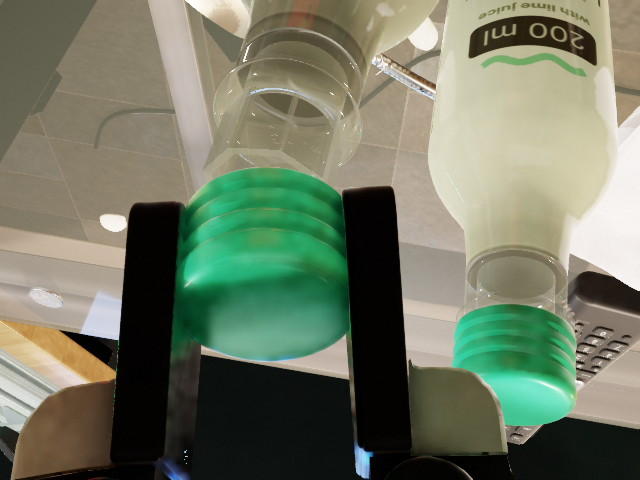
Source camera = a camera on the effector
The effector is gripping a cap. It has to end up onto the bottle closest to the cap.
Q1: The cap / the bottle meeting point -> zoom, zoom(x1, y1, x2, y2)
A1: zoom(150, 100, 440, 390)
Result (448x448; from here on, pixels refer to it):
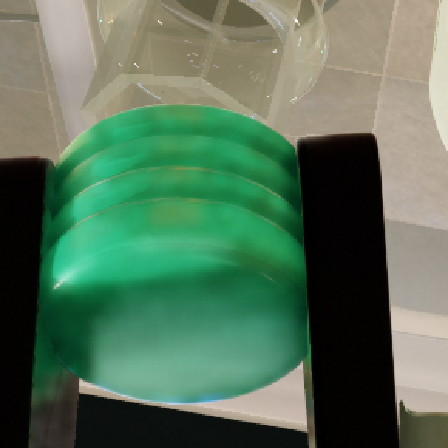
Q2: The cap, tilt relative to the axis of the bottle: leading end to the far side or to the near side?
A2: Far side
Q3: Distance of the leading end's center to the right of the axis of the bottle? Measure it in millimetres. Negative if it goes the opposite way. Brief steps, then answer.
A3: Leading end at x=184, y=193, bottle at x=179, y=141
Gap along the axis ≈ 6.4 mm
Pushed straight on, it lands at x=198, y=144
Its miss has a component of 19.4 px right
Scale that way ≈ 9.88 px/mm
Offset = 19.4 / 9.88 = 2.0 mm
So: 2.0
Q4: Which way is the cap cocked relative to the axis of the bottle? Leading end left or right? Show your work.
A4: Leading end at x=184, y=193
10 mm back along its center line: x=180, y=274
If it were straight, that would be at x=160, y=278
The difference has a component of 18.7 px right
At about 10.81 px/mm, that's 18.7 / 10.81 = 1.7 mm
Its back end leans asin(1.7 / 10) = 10° that way, so its leading end points left
So: Left
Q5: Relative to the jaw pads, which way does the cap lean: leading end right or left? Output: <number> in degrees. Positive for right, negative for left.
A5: 2
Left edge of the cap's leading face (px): x=51, y=172
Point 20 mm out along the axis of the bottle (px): x=129, y=307
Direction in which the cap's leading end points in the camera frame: [-0.02, -0.76, 0.65]
